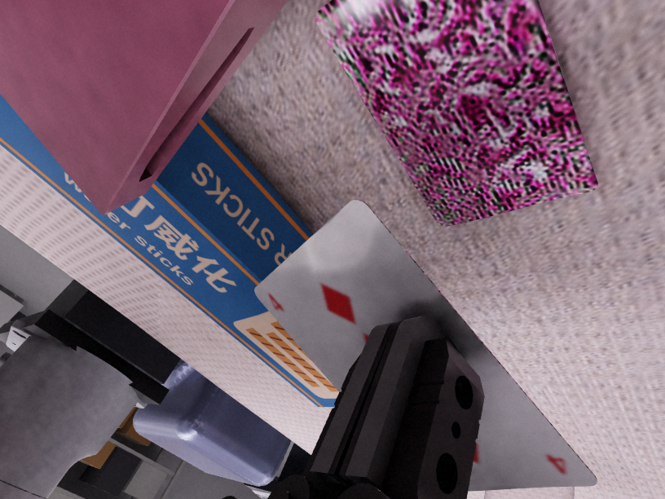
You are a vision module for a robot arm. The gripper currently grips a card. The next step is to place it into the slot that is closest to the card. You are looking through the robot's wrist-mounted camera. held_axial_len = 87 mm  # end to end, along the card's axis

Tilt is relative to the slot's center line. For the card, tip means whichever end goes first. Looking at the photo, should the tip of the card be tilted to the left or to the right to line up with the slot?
To the right.
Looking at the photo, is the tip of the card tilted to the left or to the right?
To the left.
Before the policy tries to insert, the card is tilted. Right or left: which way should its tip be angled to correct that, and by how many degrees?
Right, 5 degrees
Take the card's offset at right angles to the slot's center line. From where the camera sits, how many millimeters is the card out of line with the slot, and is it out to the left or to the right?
3.1 mm, to the right
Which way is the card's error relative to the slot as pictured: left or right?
Right
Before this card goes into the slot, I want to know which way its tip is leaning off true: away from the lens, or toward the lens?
Away from the lens
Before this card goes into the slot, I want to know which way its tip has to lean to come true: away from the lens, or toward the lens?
Toward the lens
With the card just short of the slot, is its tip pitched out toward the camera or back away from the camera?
Back away from the camera
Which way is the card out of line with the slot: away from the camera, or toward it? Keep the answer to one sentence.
It is out of line away from the camera.
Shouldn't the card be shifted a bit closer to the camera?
Yes
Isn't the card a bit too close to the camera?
No
